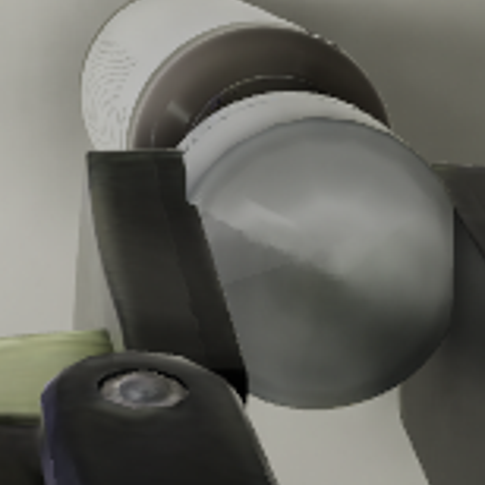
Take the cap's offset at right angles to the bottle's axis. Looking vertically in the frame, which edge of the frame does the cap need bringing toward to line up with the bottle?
The top edge
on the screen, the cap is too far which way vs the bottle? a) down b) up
a
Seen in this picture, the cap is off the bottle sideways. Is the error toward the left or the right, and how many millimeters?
Toward the left, 3.7 mm
